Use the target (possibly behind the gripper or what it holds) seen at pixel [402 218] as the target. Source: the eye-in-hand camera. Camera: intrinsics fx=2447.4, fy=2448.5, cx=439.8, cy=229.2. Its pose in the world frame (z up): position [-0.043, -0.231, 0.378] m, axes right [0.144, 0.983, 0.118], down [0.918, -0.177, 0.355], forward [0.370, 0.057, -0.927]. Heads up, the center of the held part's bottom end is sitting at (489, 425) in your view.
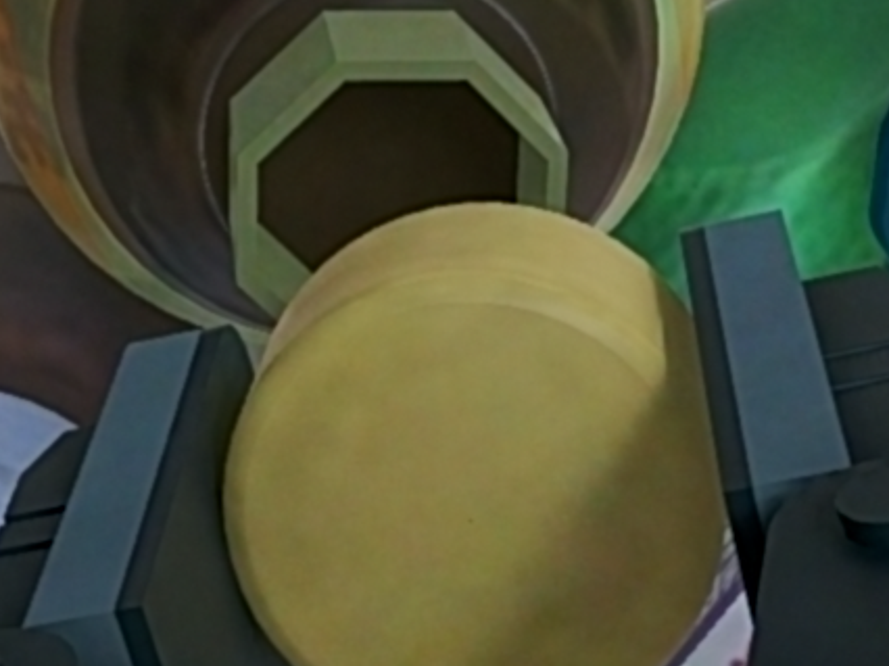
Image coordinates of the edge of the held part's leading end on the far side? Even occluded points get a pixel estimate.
(548, 636)
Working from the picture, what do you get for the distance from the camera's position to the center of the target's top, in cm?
17.7 cm
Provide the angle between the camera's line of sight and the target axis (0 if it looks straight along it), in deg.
21.5
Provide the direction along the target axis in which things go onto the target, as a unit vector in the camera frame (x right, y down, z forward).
[-0.12, -0.35, 0.93]
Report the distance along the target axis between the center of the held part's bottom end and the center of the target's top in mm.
20.5 mm
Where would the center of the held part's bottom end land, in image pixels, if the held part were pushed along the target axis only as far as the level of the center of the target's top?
(451, 305)
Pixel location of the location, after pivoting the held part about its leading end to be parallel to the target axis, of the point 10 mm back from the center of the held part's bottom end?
(511, 494)
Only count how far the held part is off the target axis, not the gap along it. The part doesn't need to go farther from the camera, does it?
No, it doesn't.
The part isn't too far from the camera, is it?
Yes, it is.
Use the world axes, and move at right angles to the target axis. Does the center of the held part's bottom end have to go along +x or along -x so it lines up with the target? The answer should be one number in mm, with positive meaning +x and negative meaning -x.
-7.4
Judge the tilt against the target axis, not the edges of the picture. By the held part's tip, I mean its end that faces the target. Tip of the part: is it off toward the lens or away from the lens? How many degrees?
Away from the lens, 8.9°
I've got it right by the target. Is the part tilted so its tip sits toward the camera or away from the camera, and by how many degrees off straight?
Tip away from the camera, 8.9°
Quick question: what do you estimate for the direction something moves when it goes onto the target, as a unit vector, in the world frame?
[0.00, 0.00, -1.00]
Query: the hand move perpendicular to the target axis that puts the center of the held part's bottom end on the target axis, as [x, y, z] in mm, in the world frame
[-7.4, -2.6, 0.0]
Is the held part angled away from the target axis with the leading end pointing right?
yes
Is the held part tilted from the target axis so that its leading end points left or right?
right
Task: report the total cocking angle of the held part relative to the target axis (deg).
12.8
